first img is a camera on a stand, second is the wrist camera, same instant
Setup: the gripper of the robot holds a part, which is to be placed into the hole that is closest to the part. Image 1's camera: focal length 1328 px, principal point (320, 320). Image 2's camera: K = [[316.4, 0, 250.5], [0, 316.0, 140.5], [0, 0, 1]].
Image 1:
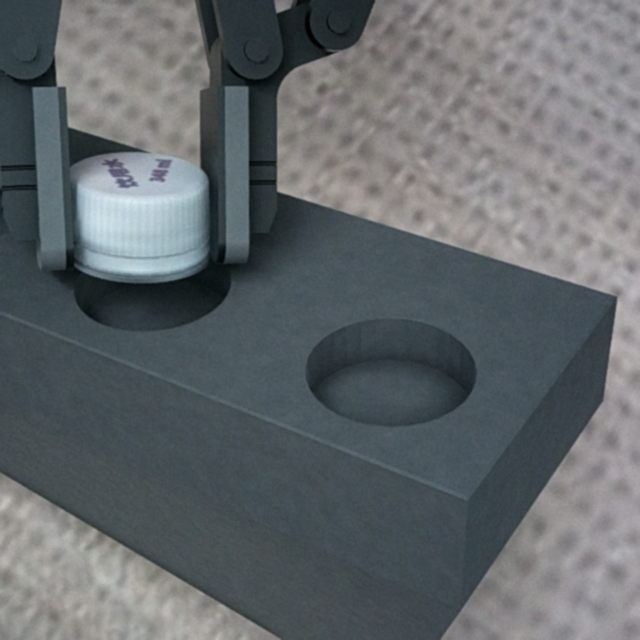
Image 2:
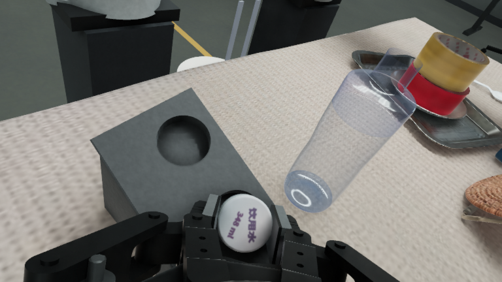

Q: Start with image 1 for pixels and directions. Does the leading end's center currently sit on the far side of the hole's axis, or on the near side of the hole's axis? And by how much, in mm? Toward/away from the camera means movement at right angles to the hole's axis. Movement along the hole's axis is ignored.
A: far side, 1.6 mm
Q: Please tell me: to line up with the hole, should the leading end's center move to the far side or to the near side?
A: near side
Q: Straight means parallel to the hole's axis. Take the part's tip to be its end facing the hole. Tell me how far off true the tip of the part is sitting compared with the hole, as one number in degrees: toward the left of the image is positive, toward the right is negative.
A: 7.2°
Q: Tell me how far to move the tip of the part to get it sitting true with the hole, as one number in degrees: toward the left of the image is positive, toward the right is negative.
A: -7.2°
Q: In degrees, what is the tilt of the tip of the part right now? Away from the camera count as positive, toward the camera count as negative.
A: -10.6°
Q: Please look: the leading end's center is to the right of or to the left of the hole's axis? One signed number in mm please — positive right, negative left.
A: -2.2
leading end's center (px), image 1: (139, 254)
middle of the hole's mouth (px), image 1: (152, 283)
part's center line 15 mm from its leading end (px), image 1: (140, 189)
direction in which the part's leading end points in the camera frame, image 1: [-0.07, 0.90, 0.42]
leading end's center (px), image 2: (242, 220)
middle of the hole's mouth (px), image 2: (237, 217)
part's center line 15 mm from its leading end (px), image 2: (244, 222)
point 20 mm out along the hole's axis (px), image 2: (244, 214)
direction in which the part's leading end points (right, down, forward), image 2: [-0.07, 0.18, 0.98]
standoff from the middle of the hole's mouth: 7.0 mm
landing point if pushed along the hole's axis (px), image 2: (240, 221)
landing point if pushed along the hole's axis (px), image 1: (142, 280)
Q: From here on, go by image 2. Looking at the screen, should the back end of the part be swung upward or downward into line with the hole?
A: upward
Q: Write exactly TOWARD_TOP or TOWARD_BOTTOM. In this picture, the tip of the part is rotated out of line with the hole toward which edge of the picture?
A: TOWARD_TOP
